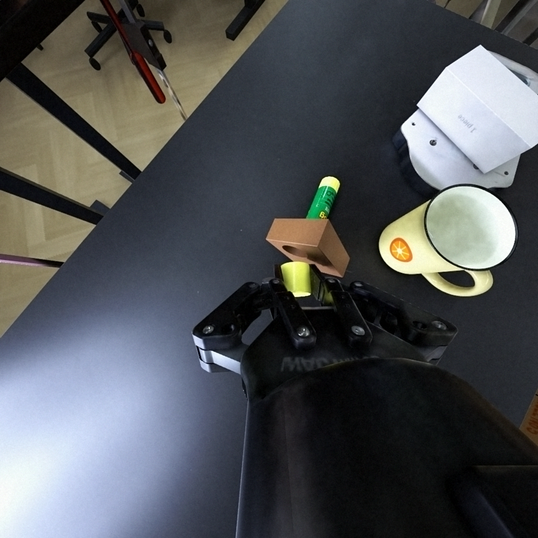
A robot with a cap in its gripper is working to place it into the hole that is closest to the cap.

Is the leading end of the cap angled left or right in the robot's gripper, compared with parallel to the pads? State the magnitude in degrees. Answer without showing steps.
right, 1°
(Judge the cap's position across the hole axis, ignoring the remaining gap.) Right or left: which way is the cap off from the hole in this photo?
It's off to the right.
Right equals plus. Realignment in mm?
-6.3 mm
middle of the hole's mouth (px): [294, 251]
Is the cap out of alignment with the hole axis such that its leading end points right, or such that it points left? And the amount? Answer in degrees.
left, 23°
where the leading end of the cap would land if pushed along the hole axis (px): [301, 250]
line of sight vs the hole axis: 74°
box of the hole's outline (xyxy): [282, 245, 307, 257]
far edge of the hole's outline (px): [293, 254]
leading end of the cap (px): [294, 266]
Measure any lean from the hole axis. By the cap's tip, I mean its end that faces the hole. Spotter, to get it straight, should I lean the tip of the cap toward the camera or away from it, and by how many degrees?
Toward the camera, 10°
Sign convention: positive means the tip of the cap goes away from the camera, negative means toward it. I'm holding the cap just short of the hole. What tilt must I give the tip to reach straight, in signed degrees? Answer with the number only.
-10
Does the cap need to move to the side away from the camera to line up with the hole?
Yes
